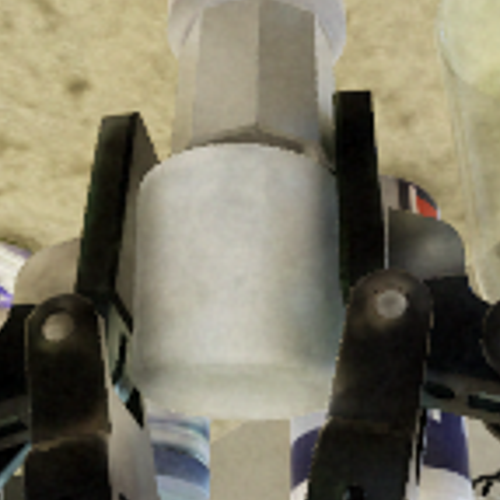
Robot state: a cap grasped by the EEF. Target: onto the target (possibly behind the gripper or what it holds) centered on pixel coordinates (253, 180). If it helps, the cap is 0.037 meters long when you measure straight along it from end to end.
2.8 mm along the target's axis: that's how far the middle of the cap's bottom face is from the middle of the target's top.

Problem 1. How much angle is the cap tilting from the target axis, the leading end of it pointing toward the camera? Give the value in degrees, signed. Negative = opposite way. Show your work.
If it were straight, the cap would be seen about 53° from end-on
It's seen about 60° from end-on
Its tail end leans 60 - 53 = 7° away from the camera, so its leading end points toward the camera
So: 7

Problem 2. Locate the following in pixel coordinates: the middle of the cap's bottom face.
[241, 192]

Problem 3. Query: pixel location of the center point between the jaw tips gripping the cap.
[243, 134]

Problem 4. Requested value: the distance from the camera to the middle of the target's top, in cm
16.2 cm

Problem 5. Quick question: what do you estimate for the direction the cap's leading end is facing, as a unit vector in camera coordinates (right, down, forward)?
[-0.02, -0.82, 0.57]

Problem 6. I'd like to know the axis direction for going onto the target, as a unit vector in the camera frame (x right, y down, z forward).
[-0.01, -0.74, 0.67]

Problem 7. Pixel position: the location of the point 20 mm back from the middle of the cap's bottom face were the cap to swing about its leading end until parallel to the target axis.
[238, 291]

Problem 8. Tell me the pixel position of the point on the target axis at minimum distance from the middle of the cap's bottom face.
[253, 193]

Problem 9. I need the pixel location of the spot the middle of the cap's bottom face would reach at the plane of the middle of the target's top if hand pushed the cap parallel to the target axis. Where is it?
[241, 179]

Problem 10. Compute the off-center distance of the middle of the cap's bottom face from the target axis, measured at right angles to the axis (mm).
2.1
